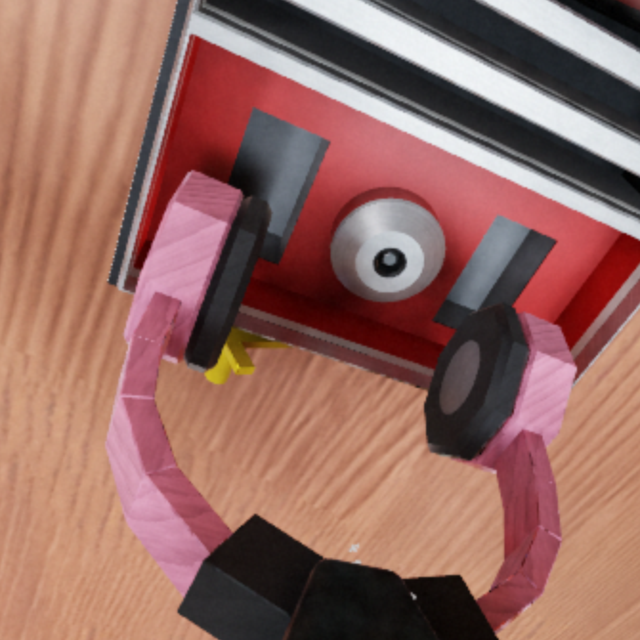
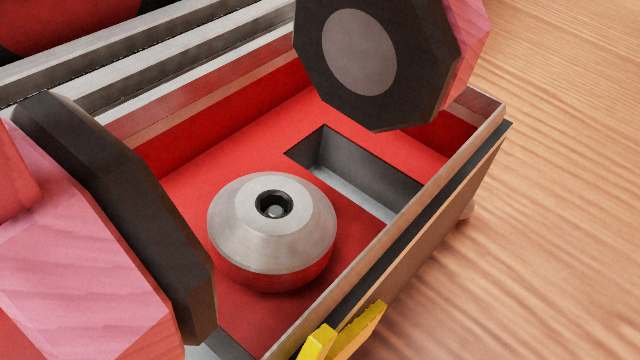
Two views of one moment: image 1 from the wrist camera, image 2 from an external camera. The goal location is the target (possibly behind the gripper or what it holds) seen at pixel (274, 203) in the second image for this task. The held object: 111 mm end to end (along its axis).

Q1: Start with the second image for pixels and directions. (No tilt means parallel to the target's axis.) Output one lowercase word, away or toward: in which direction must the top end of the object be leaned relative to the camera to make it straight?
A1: away

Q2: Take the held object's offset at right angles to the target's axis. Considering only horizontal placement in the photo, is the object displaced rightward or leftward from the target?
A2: It's displaced leftward.

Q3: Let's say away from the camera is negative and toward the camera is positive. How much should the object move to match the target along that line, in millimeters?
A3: -11 mm

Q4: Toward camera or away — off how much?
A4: 11 mm toward the camera.

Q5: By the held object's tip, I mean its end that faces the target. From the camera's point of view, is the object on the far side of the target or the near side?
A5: The near side
